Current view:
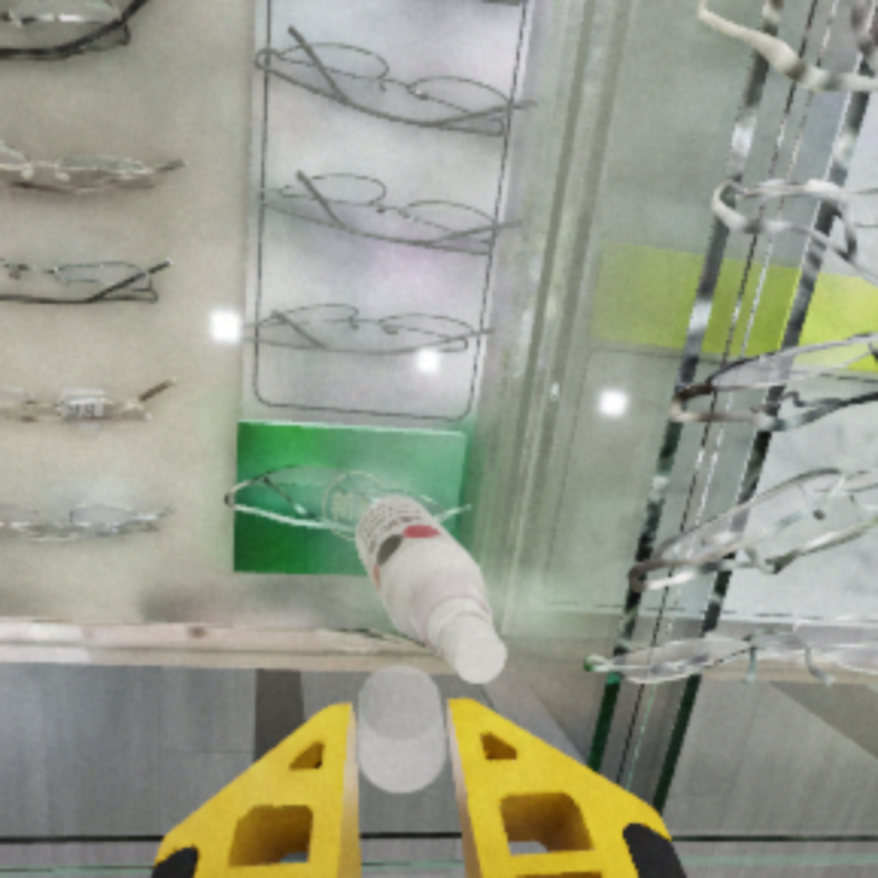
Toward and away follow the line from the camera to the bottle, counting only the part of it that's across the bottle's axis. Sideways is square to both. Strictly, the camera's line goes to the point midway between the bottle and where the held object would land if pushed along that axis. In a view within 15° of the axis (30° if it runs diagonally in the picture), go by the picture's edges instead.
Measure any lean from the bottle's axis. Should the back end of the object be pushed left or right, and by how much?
Right, 5°

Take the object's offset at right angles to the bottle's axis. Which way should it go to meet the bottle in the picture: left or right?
Right

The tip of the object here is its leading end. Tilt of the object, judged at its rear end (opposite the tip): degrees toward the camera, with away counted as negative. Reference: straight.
10°

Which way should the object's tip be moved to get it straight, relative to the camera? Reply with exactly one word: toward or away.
toward
